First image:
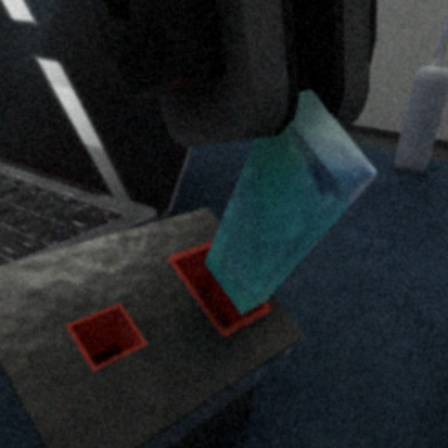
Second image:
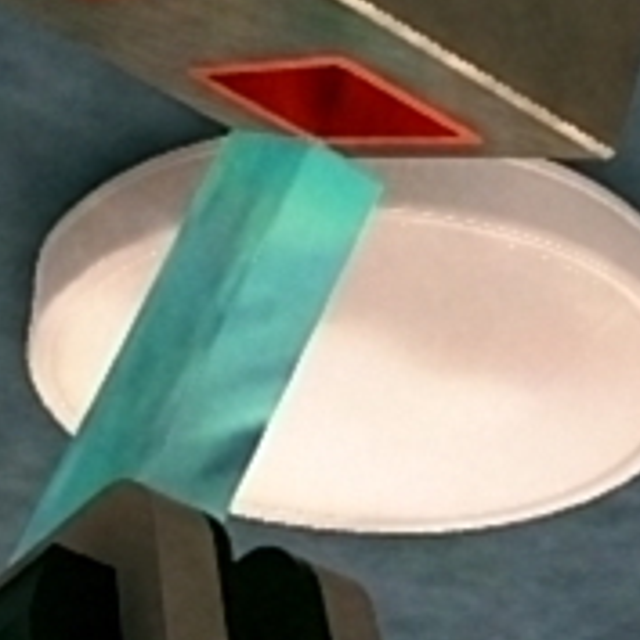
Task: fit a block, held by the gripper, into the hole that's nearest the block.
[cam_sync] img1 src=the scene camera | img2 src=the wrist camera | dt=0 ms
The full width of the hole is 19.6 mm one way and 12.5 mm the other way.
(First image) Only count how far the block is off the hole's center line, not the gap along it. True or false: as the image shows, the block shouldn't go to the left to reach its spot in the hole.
False
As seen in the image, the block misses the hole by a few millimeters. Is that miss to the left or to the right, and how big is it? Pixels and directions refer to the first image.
To the right, 2.7 mm
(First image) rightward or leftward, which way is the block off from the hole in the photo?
rightward
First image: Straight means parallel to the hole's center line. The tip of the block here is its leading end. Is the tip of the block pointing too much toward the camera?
No
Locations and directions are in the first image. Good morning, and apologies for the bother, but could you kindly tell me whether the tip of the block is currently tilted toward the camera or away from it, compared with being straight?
Away
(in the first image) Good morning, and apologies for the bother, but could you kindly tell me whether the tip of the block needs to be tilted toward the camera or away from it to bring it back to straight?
Toward
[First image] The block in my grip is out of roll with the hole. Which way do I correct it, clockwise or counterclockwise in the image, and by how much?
Clockwise, by 2.6°.
